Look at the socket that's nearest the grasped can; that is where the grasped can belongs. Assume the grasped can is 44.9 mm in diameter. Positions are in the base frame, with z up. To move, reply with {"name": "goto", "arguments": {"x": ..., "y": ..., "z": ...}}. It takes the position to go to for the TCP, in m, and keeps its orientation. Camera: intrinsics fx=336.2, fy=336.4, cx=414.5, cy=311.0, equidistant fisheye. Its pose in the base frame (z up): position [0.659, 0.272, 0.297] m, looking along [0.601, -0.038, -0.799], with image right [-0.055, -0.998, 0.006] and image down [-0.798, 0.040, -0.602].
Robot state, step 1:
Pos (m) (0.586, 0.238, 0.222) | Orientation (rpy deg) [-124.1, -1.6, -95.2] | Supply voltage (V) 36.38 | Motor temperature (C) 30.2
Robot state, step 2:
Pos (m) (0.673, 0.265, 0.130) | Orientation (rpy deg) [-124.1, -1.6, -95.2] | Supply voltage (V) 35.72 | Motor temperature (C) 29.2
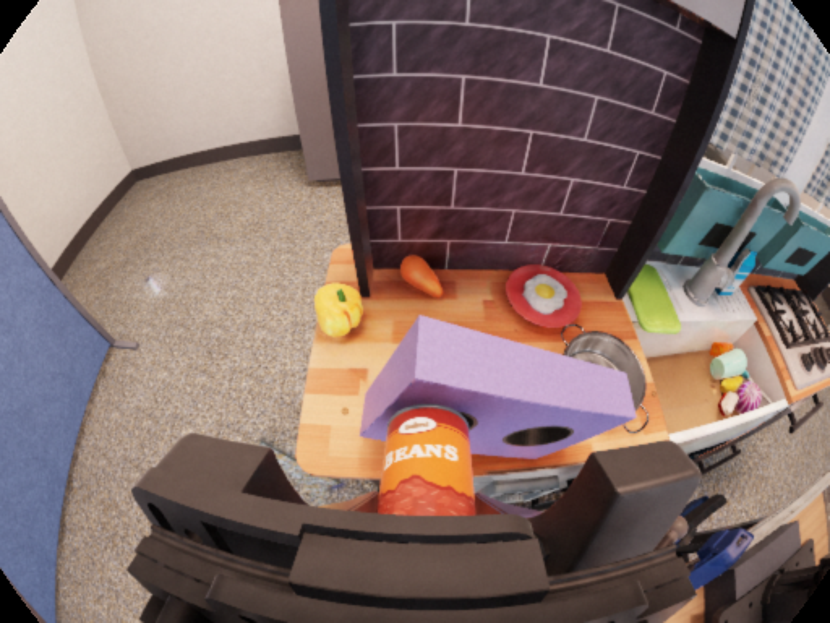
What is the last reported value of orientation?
[-124.1, -1.6, -95.2]
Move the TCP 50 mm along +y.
{"name": "goto", "arguments": {"x": 0.673, "y": 0.315, "z": 0.130}}
